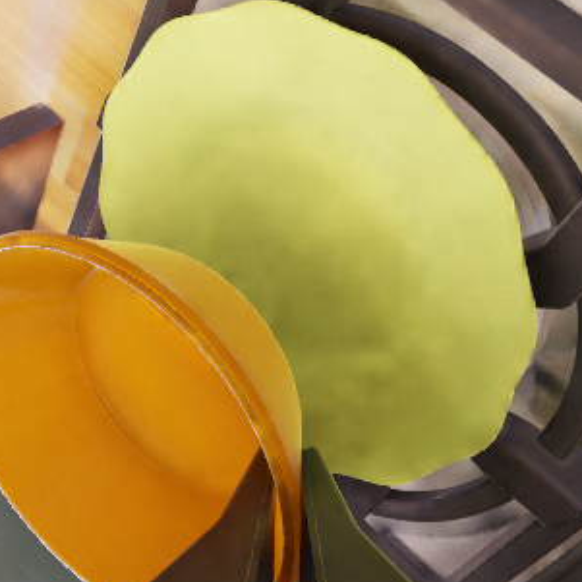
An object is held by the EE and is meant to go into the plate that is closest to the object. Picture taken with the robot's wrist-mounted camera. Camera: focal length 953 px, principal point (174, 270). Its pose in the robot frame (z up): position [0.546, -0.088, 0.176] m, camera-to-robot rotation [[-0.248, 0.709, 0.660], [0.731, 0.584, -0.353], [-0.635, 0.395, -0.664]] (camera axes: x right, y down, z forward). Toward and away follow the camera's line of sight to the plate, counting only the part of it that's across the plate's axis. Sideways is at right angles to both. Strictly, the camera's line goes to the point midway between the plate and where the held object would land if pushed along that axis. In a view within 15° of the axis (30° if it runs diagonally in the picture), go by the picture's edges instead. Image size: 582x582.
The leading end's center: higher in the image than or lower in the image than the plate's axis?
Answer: Lower
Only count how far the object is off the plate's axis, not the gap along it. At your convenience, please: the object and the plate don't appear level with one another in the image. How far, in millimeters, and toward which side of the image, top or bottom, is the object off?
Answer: Toward the bottom, 5.6 mm
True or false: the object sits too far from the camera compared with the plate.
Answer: True
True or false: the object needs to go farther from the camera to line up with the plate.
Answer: False
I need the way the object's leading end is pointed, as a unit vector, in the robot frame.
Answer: [-0.02, -0.06, -1.00]
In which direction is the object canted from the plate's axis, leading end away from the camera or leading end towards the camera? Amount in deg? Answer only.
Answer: 0.3° away
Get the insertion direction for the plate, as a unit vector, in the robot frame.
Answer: [0.00, 0.00, -1.00]
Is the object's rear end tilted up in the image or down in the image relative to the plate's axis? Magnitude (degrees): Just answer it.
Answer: 3.3° down
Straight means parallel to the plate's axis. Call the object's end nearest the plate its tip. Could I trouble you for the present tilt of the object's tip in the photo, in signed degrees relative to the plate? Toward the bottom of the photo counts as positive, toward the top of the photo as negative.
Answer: -3.3°
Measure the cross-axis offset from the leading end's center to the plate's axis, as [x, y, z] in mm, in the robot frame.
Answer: [-16.2, 0.6, 0.0]
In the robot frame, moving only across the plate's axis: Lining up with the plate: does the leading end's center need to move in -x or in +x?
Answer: -x
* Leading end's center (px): (185, 369)
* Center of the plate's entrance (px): (275, 269)
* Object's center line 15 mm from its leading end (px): (137, 411)
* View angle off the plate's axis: 43.3°
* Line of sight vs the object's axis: 51.0°
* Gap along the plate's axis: 20.7 mm
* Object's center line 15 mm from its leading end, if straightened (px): (134, 407)
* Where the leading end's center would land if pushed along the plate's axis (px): (248, 323)
